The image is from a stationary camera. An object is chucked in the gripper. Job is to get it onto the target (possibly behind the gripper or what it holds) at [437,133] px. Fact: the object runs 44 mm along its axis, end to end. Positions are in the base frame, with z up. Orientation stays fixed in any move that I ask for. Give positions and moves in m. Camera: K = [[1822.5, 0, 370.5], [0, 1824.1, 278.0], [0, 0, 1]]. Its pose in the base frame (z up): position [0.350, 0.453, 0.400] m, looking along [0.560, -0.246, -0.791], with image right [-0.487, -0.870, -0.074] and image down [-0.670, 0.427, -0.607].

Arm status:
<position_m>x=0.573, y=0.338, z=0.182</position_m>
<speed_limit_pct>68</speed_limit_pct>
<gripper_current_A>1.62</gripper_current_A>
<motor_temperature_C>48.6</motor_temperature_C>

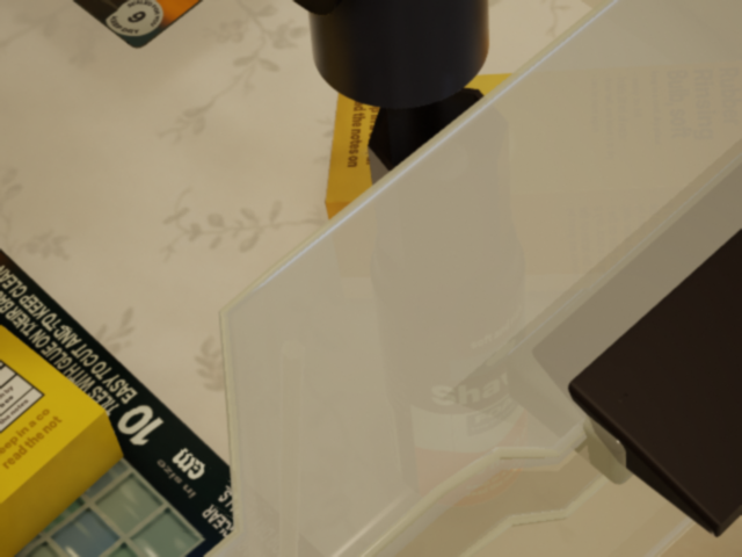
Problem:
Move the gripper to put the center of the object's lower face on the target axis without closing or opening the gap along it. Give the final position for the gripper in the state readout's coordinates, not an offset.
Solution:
x=0.567, y=0.334, z=0.182
